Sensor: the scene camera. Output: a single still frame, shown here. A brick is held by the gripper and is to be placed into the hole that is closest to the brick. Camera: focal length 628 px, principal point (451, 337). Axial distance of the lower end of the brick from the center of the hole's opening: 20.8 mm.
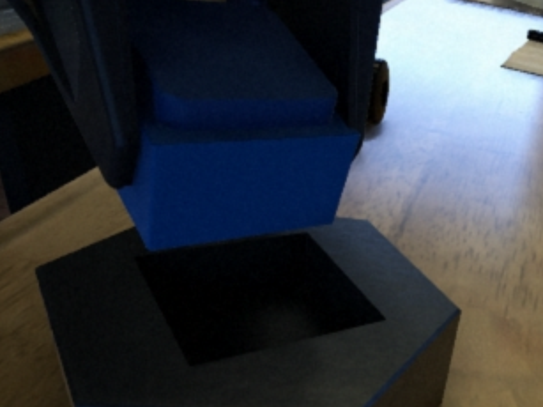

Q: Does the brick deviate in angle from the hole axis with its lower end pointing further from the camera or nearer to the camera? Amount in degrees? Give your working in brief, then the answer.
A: If it were straight, the brick would be seen about 66° from end-on
It's seen about 52° from end-on
Its upper end leans 66 - 52 = 14° nearer to the camera, so its lower end points further from the camera
Final answer: 14 degrees further
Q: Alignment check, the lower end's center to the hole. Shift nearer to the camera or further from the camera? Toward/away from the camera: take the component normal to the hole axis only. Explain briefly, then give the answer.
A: Lower end at (210, 174), hole at (258, 288)
Gap along the axis ≈ 20.8 mm
Pushed straight in, it lands at (217, 275)
Its miss has a component of 13.1 px further from the camera
Scale that way ≈ 2.79 px/mm
Offset = 13.1 / 2.79 = 4.7 mm
Final answer: Nearer
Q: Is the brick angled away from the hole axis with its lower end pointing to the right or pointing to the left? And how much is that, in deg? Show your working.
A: Lower end at (210, 174)
20 mm back along its center line: (222, 70)
If it were straight, that would be at (202, 54)
The difference has a component of 20.0 px to the right
At about 6.9 px/mm, that's 20.0 / 6.9 = 2.9 mm
Its upper end leans asin(2.9 / 20) = 8° that way, so its lower end points to the left
Final answer: 8 degrees left
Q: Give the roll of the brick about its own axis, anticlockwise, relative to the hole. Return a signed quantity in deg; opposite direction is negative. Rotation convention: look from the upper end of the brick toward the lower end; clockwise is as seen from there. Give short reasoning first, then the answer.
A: Across its lower end, its midline runs from (111, 183) to (294, 167)
Matched to the hole, that would run from (108, 177) to (296, 172)
So it's rolled about 5° anticlockwise
Final answer: 5
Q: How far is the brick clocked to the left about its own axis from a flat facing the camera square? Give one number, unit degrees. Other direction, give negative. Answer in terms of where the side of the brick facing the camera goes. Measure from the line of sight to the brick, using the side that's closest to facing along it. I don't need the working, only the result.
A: -26
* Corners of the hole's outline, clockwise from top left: (133, 257), (308, 231), (386, 319), (188, 367)
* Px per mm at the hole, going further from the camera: 2.8
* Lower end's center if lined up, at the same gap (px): (256, 187)
